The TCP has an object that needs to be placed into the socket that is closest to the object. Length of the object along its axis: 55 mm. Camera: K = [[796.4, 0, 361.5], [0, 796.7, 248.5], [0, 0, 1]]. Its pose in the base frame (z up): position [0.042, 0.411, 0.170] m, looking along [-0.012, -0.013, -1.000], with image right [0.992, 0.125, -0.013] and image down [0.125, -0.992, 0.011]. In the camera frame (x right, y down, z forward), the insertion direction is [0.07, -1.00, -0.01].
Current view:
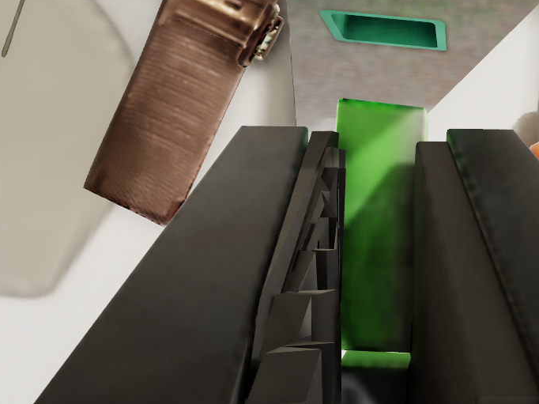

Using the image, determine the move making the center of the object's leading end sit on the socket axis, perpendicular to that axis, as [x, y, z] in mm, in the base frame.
[-0.3, 0.0, 0.2]
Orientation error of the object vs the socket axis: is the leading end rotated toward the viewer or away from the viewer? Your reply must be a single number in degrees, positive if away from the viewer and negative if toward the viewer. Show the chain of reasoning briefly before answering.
If it were straight, the object would be seen about 80° from end-on
It's seen about 76° from end-on
Its rear end leans 80 - 76 = 4° toward the viewer, so its leading end points away from the viewer
So: 4
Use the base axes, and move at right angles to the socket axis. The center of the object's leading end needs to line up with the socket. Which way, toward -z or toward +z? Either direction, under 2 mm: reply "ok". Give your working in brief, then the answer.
Move to the right ≈ -0.3 mm, along [1.00, 0.05, 0.00]
Move away from the viewer ≈ -0.2 mm, along [0.00, 0.00, -1.00]
z: -0.3 × 0.0 + -0.2 × -1.0 = 0.2 mm
So: ok
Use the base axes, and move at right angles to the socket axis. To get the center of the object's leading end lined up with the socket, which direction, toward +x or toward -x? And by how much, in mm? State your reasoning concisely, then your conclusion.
Move to the right ≈ -0.3 mm, along [1.00, 0.05, 0.00]
Move away from the viewer ≈ -0.2 mm, along [0.00, 0.00, -1.00]
x: -0.3 × 1.0 + -0.2 × 0.0 = -0.3 mm
So: 0.3 mm -x
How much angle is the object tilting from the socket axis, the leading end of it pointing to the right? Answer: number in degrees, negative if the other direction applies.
-2
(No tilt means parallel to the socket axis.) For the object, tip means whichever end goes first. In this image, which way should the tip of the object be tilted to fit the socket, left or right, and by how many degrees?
Right, 2 degrees
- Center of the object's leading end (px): [385, 104]
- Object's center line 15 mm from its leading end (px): [378, 248]
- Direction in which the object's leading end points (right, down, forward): [0.05, -1.00, 0.07]
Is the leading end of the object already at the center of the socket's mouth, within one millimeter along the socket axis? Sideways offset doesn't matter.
No
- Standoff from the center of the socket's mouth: 7.6 mm
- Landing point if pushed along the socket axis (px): [390, 32]
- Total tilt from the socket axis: 5°
